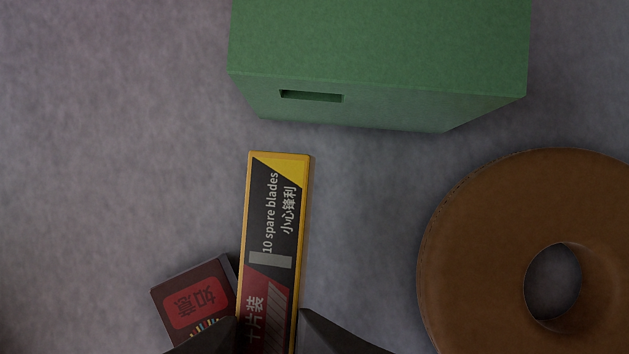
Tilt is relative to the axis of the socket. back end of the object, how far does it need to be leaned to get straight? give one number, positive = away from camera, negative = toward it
-4°

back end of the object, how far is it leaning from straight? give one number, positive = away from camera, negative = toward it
+4°

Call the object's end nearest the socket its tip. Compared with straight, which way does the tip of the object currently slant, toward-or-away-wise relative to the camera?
Toward the camera

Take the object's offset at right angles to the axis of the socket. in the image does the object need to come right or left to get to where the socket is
right
